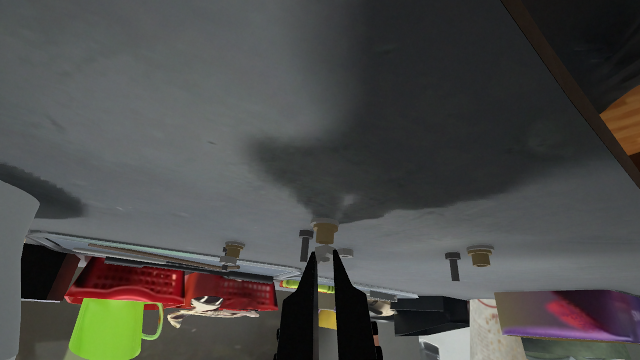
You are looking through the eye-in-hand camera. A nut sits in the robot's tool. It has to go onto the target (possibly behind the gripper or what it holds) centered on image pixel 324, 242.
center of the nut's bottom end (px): (324, 251)
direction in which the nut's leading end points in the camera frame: [-0.03, -0.69, 0.72]
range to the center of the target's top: 16.0 cm
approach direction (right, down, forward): [0.07, -0.90, 0.43]

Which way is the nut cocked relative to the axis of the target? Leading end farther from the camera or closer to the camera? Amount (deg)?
21° farther

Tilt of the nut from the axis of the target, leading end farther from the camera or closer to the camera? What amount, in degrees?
21° farther

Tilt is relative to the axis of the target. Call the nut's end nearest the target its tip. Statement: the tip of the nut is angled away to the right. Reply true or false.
false

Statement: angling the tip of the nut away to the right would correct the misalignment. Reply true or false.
true

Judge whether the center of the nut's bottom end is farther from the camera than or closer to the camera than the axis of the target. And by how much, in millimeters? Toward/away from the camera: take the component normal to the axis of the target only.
Can't tell exactly from this view: probably between 7 mm closer and 3 mm farther. I'd look again from closer, or from another side.
